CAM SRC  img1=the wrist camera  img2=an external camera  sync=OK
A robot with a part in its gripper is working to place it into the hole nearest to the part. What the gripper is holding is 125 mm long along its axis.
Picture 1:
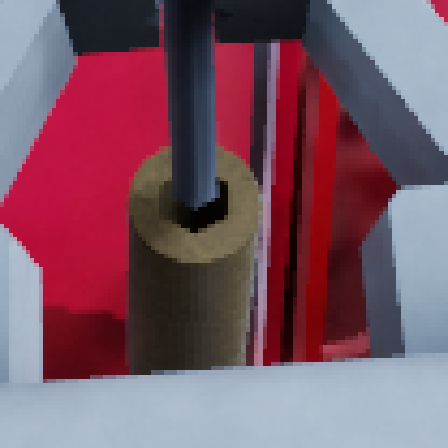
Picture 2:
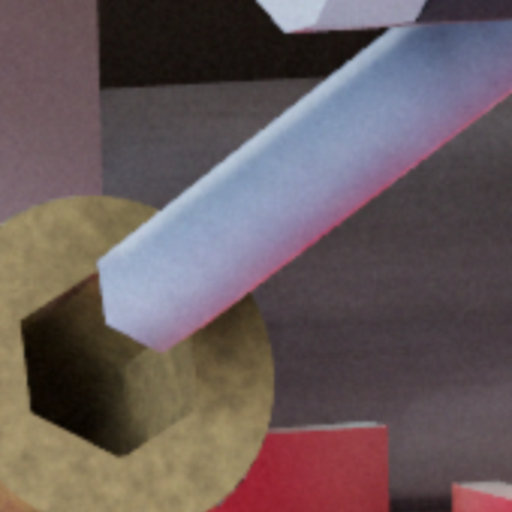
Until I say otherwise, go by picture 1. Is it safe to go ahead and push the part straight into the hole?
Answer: No. Swing the part's rear end 3° to the right, pivoting on its leading end. Move the part 2 mm further from the camera. Then guide it straight in.
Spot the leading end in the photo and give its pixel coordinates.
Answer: x=195, y=186
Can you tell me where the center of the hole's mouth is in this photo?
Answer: x=195, y=199
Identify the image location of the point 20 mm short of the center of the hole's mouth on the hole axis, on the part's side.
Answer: x=200, y=107
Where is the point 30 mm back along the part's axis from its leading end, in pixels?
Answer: x=186, y=40
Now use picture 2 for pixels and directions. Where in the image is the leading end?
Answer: x=152, y=292
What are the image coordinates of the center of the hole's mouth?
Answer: x=109, y=364
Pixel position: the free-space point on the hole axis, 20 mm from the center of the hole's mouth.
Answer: x=257, y=248
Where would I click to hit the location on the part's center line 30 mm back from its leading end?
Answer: x=419, y=88
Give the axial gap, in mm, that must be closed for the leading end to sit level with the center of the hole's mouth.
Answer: 6 mm
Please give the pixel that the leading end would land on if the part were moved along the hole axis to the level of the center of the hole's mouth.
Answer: x=109, y=327
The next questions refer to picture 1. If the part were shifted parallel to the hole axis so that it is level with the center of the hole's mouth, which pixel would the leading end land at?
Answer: x=193, y=213
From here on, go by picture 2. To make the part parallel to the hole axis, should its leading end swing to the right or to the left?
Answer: Right
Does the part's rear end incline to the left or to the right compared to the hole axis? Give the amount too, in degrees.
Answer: Right, 3°
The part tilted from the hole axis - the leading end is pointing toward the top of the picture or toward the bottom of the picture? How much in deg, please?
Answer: Down, 2°
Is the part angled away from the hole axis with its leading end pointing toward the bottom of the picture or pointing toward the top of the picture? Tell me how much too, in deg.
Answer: Down, 2°
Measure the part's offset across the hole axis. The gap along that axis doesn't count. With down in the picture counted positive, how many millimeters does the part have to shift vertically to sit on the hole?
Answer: 2 mm
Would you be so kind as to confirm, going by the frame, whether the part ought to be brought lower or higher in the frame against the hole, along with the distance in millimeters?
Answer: Lower, 2 mm
